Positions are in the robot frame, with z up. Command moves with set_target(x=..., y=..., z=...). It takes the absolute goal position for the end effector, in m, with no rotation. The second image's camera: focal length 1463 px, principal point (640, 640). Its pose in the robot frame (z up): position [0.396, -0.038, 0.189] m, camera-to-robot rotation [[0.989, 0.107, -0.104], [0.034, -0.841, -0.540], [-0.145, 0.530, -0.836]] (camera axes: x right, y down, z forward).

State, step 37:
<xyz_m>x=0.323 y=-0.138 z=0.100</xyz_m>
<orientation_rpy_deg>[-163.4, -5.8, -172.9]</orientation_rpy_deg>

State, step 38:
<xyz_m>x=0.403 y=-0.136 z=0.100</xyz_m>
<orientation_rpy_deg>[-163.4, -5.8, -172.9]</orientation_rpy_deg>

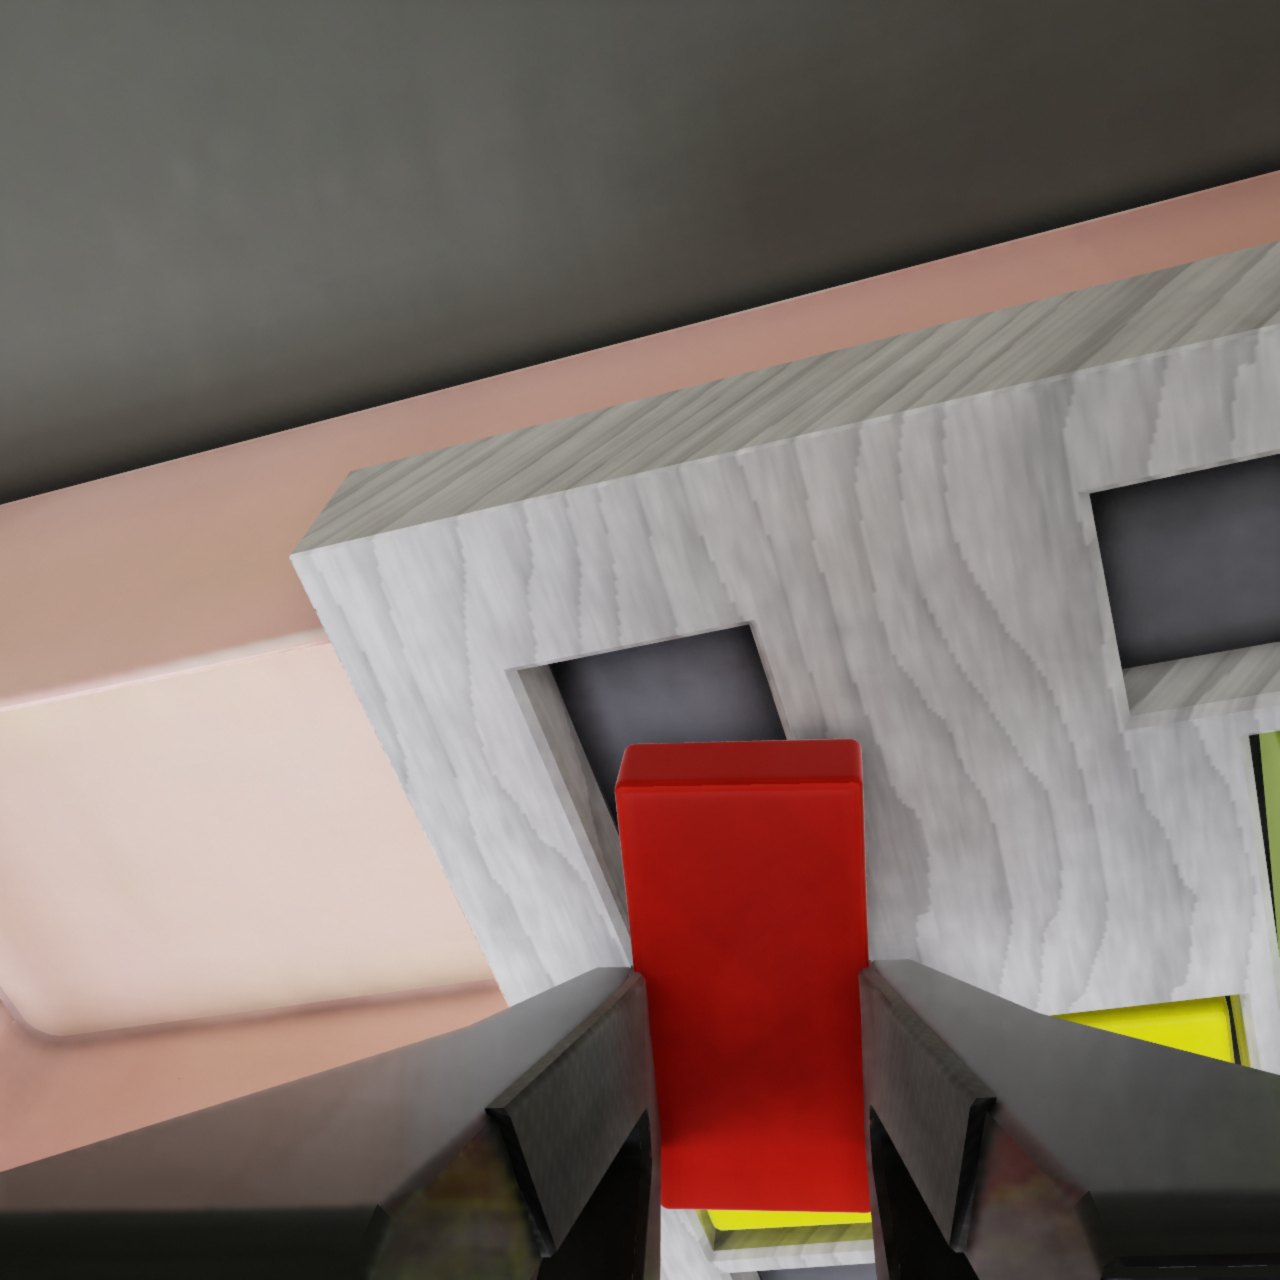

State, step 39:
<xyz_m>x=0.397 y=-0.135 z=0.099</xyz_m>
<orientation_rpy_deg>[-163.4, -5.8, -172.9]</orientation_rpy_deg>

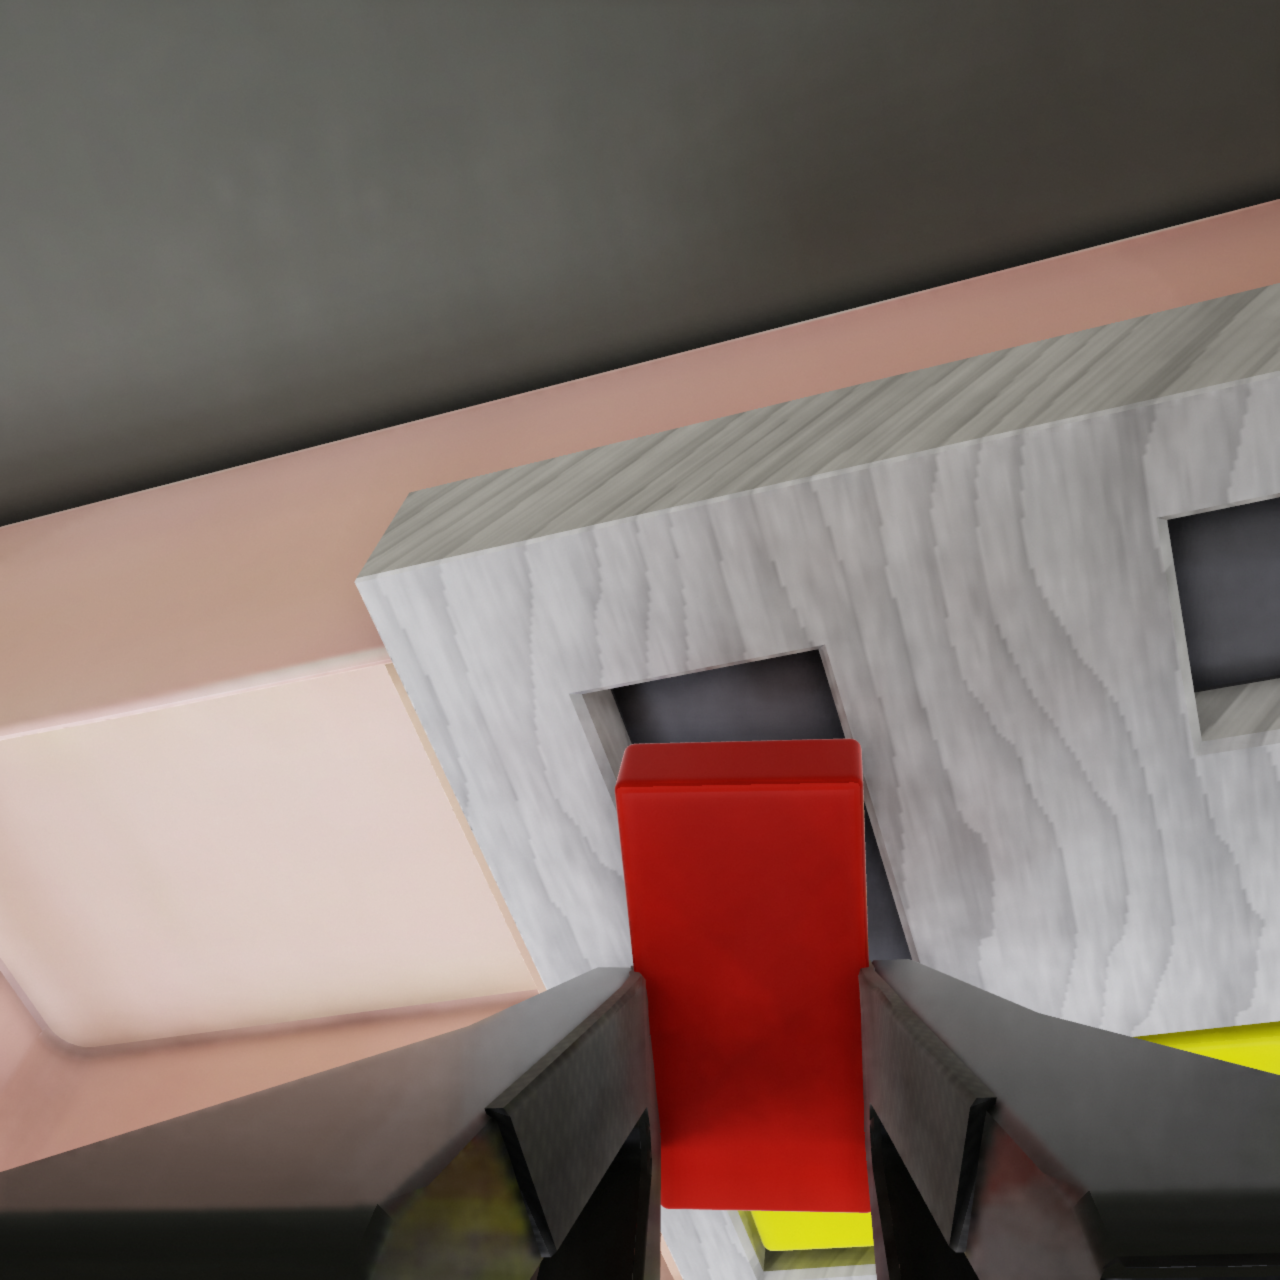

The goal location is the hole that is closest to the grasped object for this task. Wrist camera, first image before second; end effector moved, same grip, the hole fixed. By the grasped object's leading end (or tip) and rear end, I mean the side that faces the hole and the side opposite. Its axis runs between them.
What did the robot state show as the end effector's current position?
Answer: x=0.397 y=-0.135 z=0.099
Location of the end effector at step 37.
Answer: x=0.323 y=-0.138 z=0.100
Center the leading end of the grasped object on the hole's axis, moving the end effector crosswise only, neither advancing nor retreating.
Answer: set_target(x=0.397, y=-0.135, z=0.099)
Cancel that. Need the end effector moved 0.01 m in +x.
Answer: set_target(x=0.407, y=-0.135, z=0.099)
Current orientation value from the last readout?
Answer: [-163.4, -5.8, -172.9]
